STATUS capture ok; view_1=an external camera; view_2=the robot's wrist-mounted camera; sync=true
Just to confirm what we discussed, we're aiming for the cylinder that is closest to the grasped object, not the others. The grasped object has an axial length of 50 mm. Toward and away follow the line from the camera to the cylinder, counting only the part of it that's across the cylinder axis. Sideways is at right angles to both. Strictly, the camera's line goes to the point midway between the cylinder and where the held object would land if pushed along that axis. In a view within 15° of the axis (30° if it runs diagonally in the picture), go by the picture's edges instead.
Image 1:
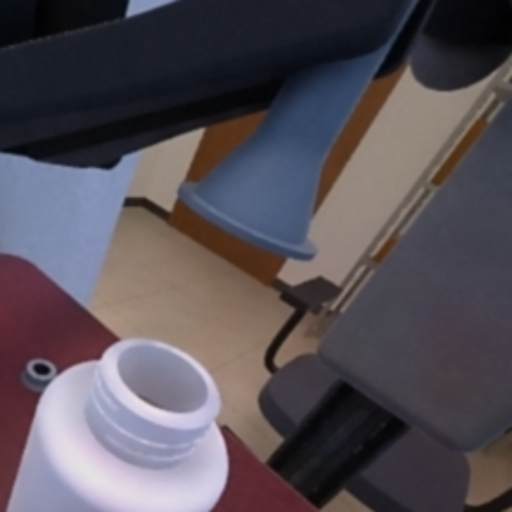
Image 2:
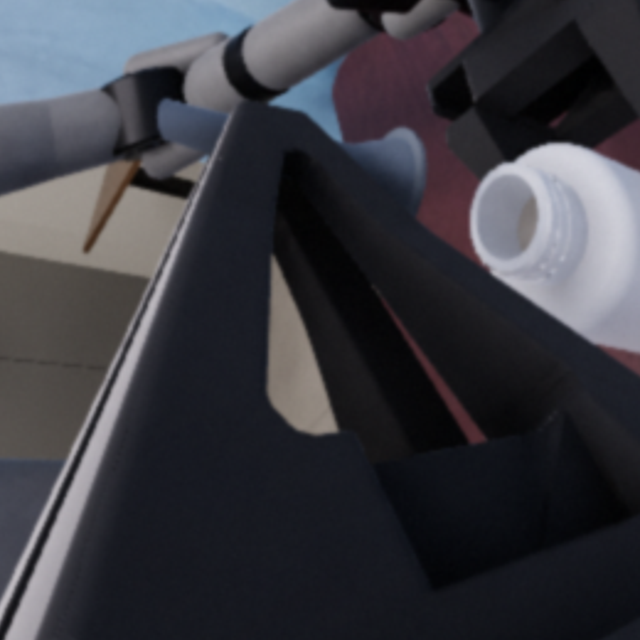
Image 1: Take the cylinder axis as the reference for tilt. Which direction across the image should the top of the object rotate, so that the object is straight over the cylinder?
Left
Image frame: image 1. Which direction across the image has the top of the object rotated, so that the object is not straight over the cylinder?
Right
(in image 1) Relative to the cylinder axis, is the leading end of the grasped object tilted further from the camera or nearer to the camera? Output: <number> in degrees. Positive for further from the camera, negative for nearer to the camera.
-2.8
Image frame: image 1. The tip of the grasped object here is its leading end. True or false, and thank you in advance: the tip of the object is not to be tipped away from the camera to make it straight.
False
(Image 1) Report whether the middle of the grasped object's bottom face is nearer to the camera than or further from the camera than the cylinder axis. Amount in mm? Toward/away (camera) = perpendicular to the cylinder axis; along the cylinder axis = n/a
Further, 0.6 mm
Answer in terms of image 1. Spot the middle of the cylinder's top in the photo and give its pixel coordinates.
(163, 376)
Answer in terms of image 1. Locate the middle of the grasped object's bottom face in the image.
(244, 221)
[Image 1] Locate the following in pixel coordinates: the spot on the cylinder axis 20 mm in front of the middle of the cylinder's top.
(208, 290)
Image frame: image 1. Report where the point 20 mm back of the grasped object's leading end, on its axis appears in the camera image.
(331, 73)
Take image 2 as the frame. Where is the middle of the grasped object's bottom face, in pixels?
(394, 182)
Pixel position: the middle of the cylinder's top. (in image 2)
(505, 215)
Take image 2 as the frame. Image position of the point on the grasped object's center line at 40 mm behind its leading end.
(207, 130)
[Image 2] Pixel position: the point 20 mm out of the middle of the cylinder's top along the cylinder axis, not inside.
(440, 194)
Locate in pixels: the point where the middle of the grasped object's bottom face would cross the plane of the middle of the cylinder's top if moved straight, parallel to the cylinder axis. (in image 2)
(504, 217)
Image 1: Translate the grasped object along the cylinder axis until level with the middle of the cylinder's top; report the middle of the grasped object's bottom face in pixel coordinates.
(164, 374)
